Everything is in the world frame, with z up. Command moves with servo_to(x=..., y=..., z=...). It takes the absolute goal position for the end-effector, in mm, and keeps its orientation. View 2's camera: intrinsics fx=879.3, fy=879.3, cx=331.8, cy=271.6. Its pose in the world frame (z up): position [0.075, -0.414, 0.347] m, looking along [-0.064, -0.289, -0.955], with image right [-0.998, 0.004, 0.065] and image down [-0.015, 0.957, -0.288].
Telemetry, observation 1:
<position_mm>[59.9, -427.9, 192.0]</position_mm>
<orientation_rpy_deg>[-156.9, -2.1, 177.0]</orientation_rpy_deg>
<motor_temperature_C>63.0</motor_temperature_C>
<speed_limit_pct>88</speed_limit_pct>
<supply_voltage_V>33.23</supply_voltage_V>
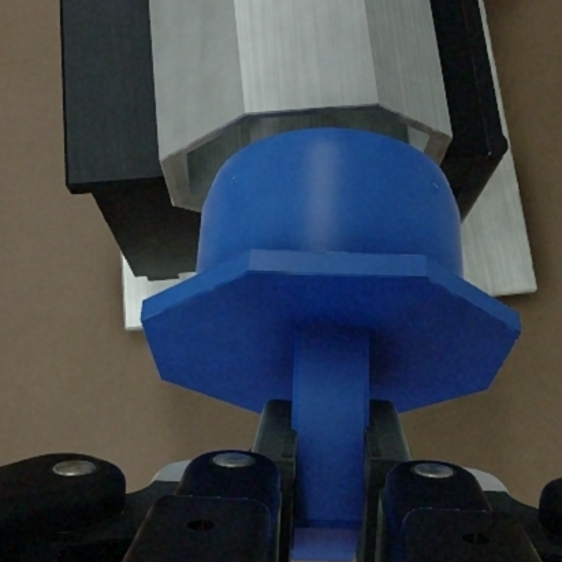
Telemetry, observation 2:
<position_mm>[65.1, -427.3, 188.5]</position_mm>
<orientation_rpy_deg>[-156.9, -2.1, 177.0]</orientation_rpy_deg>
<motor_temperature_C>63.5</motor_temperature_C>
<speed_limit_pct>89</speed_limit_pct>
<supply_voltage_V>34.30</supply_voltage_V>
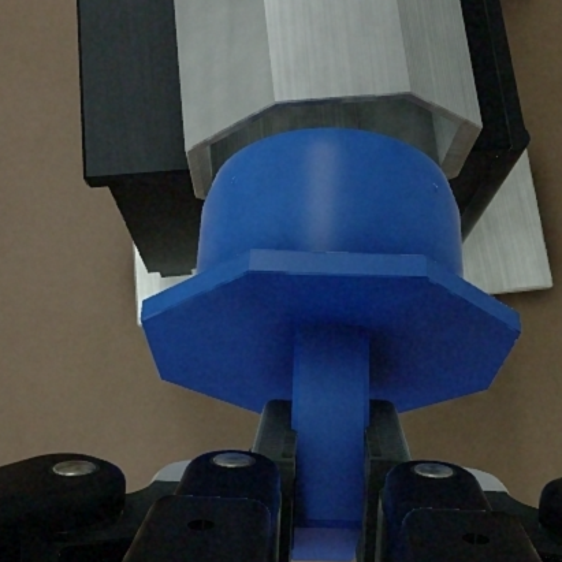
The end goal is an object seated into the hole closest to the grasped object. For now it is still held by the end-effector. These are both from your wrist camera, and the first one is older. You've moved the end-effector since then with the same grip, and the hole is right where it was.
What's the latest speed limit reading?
89%

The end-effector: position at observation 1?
[59.9, -427.9, 192.0]
